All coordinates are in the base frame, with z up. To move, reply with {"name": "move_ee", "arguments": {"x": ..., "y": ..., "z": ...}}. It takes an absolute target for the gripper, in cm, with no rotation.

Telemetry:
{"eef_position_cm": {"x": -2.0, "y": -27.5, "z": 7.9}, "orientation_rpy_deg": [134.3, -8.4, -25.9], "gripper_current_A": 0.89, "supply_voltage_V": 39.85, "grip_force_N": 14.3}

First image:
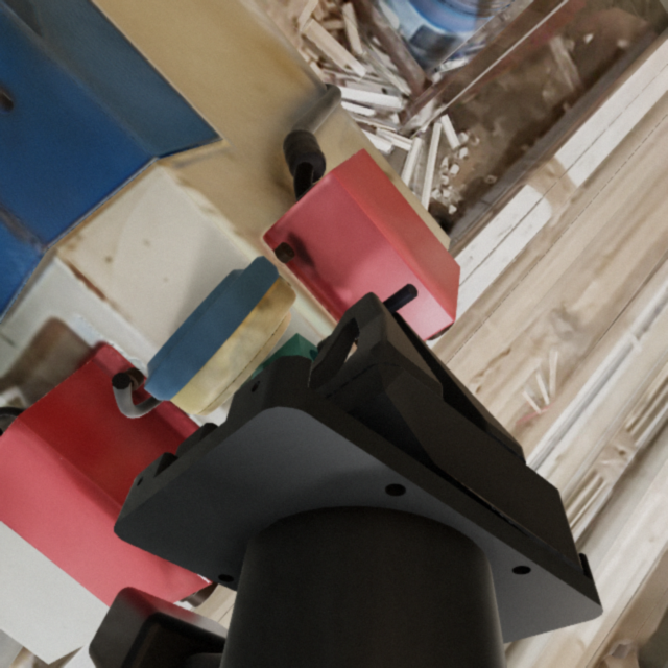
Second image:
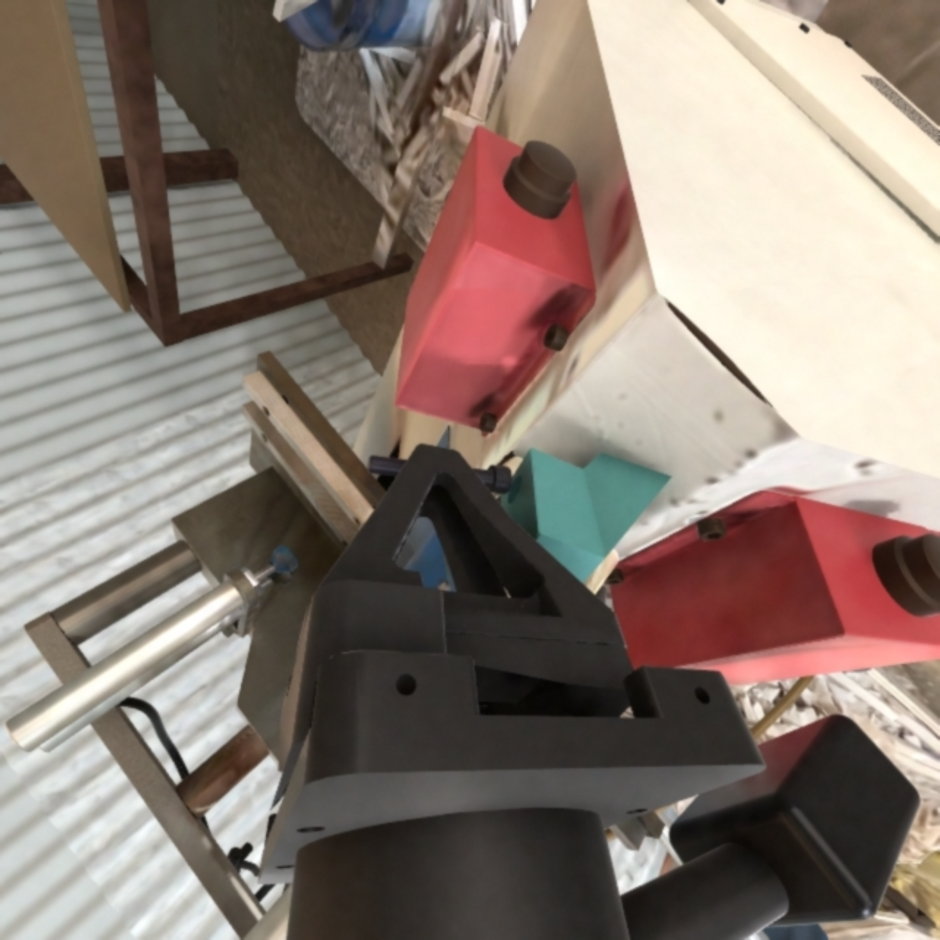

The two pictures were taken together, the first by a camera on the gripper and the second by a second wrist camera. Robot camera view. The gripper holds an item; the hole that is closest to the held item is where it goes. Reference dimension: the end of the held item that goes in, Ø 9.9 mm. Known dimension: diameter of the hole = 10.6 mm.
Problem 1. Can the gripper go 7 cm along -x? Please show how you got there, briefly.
Now at {"x": -2.0, "y": -27.5, "z": 7.9}
Move by {"x": -7.0, "y": 0.0, "z": 0.0}
x: -2.0 - 7.0 = -9.0
y: -27.5 + 0.0 = -27.5
z: 7.9 + 0.0 = 7.9
Answer: {"name": "move_ee", "arguments": {"x": -9.0, "y": -27.5, "z": 7.9}}
